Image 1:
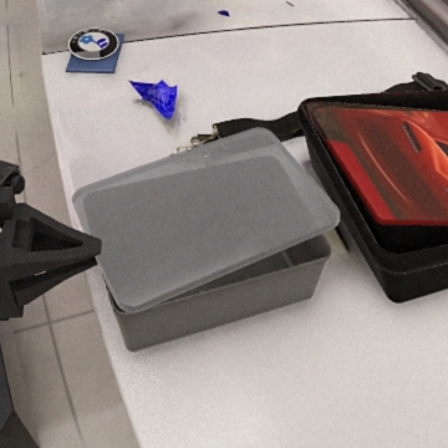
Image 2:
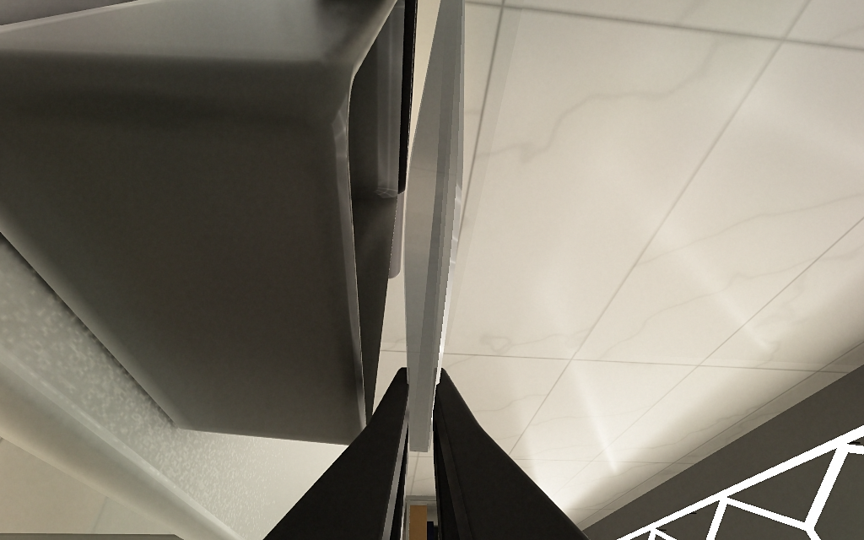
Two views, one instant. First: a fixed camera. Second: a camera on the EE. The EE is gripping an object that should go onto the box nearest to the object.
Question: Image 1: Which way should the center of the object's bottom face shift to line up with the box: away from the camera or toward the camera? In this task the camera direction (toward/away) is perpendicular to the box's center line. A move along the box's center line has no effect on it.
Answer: Away

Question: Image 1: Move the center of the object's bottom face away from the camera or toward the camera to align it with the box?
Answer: Away

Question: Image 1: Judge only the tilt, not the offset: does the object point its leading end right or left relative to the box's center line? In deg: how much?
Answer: 5° right

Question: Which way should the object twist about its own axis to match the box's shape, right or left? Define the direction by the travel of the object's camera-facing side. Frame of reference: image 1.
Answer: Left

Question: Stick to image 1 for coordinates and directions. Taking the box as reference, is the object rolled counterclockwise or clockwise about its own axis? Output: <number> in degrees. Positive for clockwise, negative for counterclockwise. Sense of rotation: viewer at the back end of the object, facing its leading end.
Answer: -7

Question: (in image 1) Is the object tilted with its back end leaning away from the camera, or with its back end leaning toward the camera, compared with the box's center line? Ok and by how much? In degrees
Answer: 1° away
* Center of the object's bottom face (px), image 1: (202, 210)
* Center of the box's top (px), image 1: (203, 224)
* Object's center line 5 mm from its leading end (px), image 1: (202, 206)
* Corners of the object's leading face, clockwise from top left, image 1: (69, 198), (265, 130), (345, 223), (123, 318)
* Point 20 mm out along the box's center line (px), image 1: (204, 209)
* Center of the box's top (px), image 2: (389, 181)
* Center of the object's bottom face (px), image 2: (430, 188)
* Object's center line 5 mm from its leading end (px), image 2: (441, 189)
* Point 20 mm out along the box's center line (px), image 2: (431, 185)
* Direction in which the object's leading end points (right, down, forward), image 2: [-1.00, -0.07, 0.01]
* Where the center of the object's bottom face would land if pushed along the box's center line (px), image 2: (389, 185)
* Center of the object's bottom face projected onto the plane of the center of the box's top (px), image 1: (202, 225)

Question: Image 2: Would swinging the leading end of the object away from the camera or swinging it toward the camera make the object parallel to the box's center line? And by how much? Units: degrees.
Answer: 5° toward

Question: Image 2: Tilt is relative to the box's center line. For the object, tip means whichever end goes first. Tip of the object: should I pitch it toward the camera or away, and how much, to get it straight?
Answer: Toward, 5°
